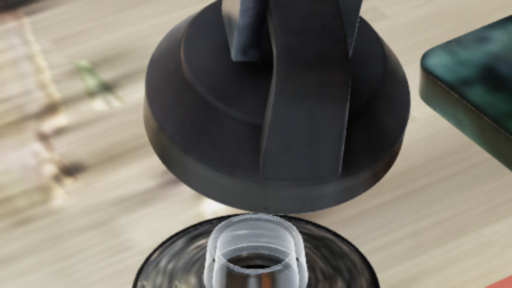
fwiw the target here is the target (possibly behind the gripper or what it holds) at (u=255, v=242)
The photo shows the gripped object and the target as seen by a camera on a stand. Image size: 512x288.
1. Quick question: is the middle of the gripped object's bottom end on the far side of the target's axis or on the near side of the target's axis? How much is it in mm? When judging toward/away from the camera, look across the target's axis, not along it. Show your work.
Lower end at (274, 116), target at (255, 242)
Gap along the axis ≈ 32.8 mm
Pushed straight on, it lands at (274, 203)
Its miss has a component of 38.7 px to the far side
Scale that way ≈ 2.14 px/mm
Offset = 38.7 / 2.14 = 18.1 mm
Final answer: 18.1 mm to the far side
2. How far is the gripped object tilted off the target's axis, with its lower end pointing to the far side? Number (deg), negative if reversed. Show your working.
Lower end at (274, 116)
30 mm back along its center line: (284, 40)
If it were straight, that would be at (274, 29)
The difference has a component of 9.6 px to the near side
At about 1.96 px/mm, that's 9.6 / 1.96 = 4.9 mm
Its top leans asin(4.9 / 30) = 9° that way, so its lower end points to the far side
Final answer: 9
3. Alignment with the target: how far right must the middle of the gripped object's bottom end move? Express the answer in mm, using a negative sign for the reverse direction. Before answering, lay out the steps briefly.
Lower end at (274, 116), target at (255, 242)
Gap along the axis ≈ 32.8 mm
Pushed straight on, it lands at (274, 203)
Its miss has a component of 19.1 px right
Scale that way ≈ 3.35 px/mm
Offset = 19.1 / 3.35 = 5.7 mm
Final answer: -5.7
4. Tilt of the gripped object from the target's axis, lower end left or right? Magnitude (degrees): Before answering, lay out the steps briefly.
Lower end at (274, 116)
30 mm back along its center line: (284, 40)
If it were straight, that would be at (274, 29)
The difference has a component of 10.5 px right
At about 3.59 px/mm, that's 10.5 / 3.59 = 2.9 mm
Its top leans asin(2.9 / 30) = 6° that way, so its lower end points left
Final answer: 6° left
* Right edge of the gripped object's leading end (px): (405, 125)
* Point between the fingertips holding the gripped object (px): (286, 35)
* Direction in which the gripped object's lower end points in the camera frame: [-0.09, 0.69, 0.72]
